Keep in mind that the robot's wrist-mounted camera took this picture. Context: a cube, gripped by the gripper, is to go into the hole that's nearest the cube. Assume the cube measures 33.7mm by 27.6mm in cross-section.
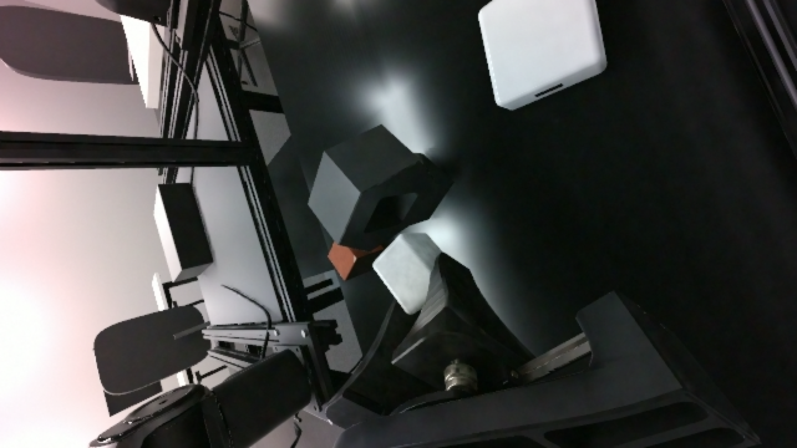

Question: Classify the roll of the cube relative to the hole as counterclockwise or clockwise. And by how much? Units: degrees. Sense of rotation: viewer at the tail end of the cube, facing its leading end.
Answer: Clockwise, 18°
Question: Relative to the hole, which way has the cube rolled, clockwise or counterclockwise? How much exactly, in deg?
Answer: Clockwise, 18°
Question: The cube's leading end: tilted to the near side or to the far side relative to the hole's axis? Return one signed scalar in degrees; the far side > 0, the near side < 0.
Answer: -3
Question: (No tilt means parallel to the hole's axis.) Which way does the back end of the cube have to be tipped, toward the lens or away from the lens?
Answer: Toward the lens
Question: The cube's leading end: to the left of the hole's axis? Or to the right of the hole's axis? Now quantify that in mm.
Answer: Left, 10 mm
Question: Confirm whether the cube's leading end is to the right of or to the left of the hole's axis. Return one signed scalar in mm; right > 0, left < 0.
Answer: -10
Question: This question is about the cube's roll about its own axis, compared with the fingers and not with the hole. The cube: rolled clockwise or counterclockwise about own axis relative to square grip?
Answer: Clockwise
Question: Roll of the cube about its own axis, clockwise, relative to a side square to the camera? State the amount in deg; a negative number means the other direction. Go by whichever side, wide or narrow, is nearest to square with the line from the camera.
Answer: -24
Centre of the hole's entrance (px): (391, 212)
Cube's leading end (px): (399, 246)
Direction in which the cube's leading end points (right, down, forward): [-0.60, -0.72, 0.35]
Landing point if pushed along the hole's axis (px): (379, 223)
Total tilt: 3°
